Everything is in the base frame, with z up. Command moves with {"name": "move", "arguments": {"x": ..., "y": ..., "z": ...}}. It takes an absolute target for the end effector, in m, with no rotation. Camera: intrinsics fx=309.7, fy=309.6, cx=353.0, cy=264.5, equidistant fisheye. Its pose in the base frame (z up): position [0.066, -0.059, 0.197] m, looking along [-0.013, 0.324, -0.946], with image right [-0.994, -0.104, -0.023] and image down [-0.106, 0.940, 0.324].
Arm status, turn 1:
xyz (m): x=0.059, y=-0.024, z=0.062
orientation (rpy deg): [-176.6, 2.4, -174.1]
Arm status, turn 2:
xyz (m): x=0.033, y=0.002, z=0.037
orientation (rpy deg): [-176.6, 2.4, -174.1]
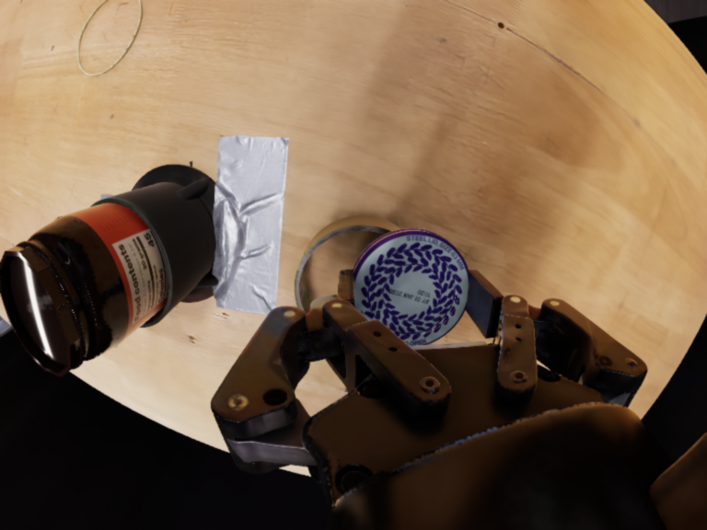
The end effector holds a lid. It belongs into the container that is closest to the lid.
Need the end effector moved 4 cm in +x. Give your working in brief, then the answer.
Now at x=0.033, y=0.002, z=0.037
Move by x=0.040, y=0.000, z=0.000
x: 0.033 + 0.040 = 0.073
y: 0.002 + 0.000 = 0.002
z: 0.037 + 0.000 = 0.037
=> {"name": "move", "arguments": {"x": 0.073, "y": 0.002, "z": 0.037}}
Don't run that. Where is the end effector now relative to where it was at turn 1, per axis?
x=-0.026, y=0.026, z=-0.025
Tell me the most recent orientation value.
[-176.6, 2.4, -174.1]
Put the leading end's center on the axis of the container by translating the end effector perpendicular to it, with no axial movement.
{"name": "move", "arguments": {"x": 0.058, "y": 0.016, "z": 0.037}}
